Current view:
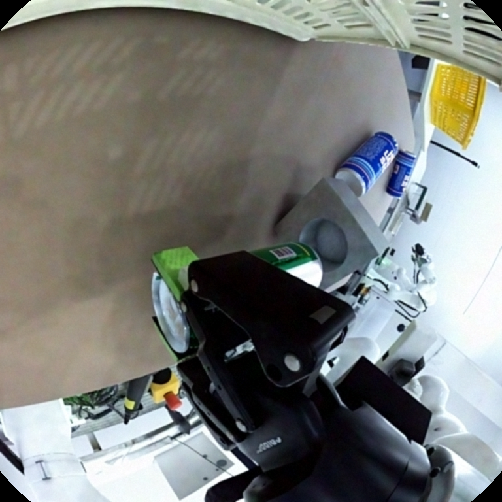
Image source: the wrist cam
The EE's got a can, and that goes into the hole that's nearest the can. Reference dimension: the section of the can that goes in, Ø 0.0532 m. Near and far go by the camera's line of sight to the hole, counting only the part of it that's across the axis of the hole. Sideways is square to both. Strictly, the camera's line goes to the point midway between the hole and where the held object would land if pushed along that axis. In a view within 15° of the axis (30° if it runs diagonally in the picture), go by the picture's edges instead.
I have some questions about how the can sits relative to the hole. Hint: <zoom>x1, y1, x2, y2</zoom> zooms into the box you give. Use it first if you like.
<zoom>150, 160, 420, 430</zoom>
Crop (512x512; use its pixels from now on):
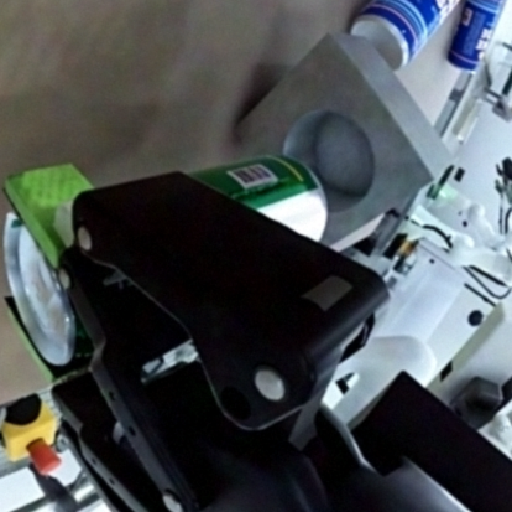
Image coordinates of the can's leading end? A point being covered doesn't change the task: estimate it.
[287, 204]
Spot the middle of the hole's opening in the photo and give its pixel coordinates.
[326, 161]
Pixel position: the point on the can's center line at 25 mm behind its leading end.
[255, 215]
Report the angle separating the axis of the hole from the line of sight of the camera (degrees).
30.3
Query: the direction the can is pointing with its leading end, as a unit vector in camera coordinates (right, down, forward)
[0.75, -0.16, 0.64]
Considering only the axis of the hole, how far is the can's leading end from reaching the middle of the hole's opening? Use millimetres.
31.8 mm
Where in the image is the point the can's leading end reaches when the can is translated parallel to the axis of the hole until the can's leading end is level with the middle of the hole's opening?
[318, 189]
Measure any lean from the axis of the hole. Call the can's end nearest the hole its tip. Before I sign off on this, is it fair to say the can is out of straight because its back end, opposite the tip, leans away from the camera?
Yes
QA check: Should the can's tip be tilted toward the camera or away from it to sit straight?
The tip should be tilted 2.2° away from the camera.
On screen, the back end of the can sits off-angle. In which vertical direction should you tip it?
Down
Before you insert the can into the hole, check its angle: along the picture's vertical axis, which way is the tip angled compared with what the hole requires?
Down
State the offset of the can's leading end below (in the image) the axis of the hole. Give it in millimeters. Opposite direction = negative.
12.0
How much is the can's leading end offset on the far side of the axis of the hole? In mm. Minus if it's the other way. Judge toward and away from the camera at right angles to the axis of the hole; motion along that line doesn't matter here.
12.3
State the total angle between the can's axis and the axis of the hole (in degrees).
4.2
